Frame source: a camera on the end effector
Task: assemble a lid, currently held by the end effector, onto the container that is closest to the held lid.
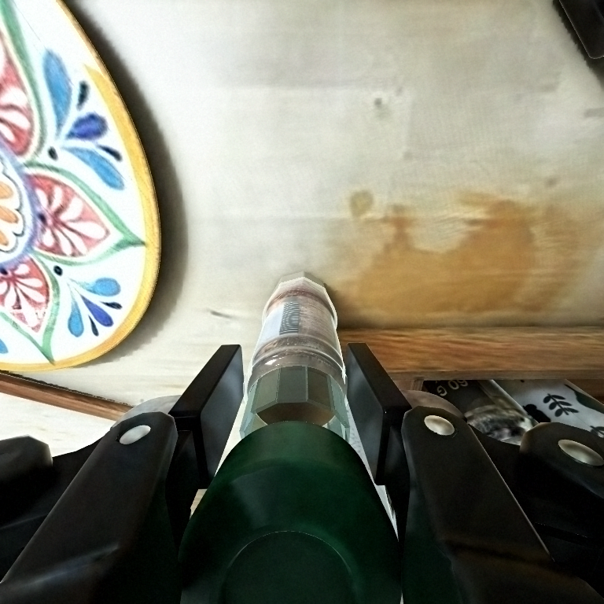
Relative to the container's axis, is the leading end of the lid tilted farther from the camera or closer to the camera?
Farther
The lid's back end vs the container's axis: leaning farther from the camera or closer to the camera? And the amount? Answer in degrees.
Closer, 25.5 degrees
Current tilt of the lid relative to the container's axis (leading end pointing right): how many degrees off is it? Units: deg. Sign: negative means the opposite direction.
0.9
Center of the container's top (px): (295, 439)
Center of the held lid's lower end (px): (293, 501)
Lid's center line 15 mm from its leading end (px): (289, 571)
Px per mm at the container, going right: 3.2
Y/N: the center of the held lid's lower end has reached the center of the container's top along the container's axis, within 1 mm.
No
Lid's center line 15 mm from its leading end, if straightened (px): (290, 597)
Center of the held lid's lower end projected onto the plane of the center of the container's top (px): (294, 439)
